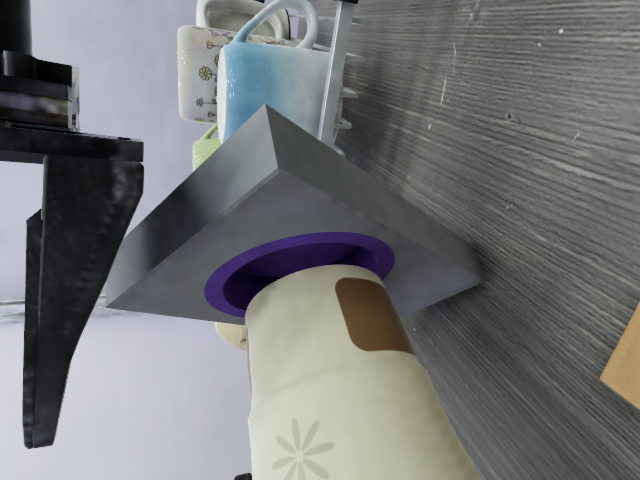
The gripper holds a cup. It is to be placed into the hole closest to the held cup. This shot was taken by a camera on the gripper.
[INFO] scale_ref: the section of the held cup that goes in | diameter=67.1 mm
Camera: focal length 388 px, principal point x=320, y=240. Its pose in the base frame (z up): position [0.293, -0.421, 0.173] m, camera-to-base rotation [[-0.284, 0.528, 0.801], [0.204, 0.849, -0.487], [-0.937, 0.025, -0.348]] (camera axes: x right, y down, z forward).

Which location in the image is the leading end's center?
x=315, y=301
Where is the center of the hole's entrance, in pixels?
x=302, y=283
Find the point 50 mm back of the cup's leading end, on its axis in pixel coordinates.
x=342, y=414
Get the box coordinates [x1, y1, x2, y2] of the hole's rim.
[222, 242, 378, 313]
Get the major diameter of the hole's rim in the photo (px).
158 px
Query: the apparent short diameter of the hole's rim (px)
64 px
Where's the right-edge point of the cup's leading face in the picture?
x=381, y=286
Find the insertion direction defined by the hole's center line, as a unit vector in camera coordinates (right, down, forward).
[-0.20, -0.85, 0.49]
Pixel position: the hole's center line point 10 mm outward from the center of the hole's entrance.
x=306, y=303
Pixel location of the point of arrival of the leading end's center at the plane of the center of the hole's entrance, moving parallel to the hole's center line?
x=312, y=286
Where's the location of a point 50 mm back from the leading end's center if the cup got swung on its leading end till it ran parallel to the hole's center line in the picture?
x=340, y=417
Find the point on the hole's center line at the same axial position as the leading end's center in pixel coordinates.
x=305, y=298
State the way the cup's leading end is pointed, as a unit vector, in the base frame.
[0.13, -0.99, -0.03]
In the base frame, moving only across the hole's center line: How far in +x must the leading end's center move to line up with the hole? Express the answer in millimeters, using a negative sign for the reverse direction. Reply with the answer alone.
-4.9
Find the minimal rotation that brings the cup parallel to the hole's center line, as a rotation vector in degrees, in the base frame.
[-2, 0, -8]
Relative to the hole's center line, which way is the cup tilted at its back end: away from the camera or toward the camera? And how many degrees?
toward, 8°
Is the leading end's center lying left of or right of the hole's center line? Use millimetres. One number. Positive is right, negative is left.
4.2
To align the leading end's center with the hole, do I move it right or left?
left
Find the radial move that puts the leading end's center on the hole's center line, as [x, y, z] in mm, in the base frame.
[-4.9, 0.0, 6.2]
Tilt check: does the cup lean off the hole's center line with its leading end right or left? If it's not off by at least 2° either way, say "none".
none
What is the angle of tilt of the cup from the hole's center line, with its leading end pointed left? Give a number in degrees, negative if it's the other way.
1
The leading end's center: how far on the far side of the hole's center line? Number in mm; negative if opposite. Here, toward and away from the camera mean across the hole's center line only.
6.8
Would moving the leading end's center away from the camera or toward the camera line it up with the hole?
toward
